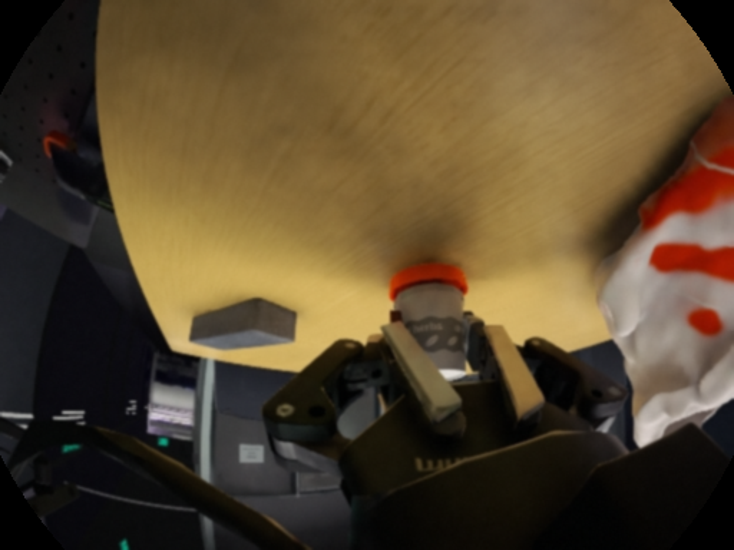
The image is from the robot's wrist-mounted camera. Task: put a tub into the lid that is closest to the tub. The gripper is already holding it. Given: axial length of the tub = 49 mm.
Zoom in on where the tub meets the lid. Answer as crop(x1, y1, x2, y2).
crop(380, 260, 530, 410)
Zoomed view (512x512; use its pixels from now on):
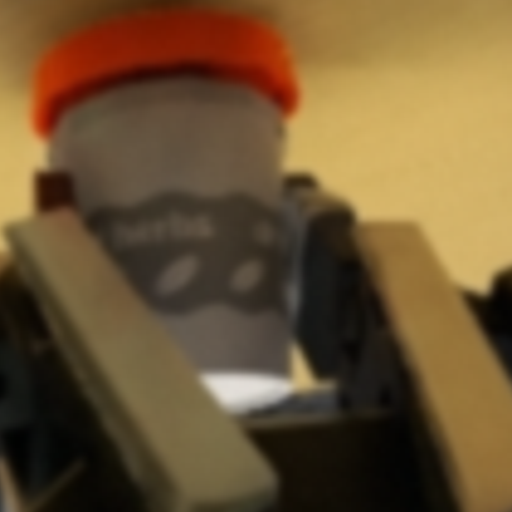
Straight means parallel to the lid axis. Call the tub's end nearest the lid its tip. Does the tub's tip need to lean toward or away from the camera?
It needs to lean toward the camera.
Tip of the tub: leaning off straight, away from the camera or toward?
Away
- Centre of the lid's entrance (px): [167, 117]
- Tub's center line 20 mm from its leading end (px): [175, 239]
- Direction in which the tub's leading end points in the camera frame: [0.02, -0.84, 0.54]
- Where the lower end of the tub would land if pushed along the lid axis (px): [165, 117]
